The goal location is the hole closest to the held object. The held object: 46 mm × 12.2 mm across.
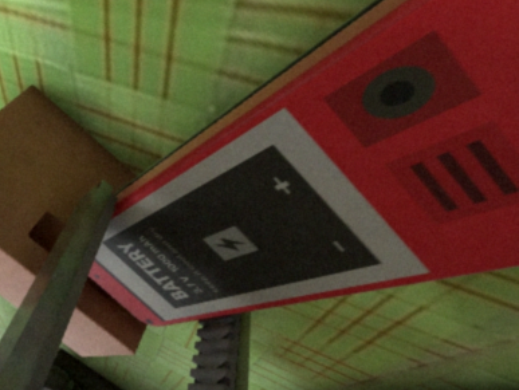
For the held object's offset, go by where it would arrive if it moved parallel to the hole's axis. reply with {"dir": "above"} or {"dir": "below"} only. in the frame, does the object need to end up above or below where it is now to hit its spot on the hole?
{"dir": "above"}

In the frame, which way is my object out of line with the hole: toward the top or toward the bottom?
bottom

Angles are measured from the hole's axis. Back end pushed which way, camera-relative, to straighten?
Toward the camera.

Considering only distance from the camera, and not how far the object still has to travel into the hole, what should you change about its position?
Move it closer to the camera

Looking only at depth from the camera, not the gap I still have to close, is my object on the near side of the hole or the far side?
It's on the far side.

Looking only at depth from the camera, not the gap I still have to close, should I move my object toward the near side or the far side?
Toward the near side.

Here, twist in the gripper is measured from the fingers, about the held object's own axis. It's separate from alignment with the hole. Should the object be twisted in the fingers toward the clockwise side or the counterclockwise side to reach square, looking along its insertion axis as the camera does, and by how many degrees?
the counterclockwise side, 9 degrees

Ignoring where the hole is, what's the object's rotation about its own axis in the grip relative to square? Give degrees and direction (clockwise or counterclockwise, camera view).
9° clockwise

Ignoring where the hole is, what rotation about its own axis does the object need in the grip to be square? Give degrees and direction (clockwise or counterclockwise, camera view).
9° counterclockwise
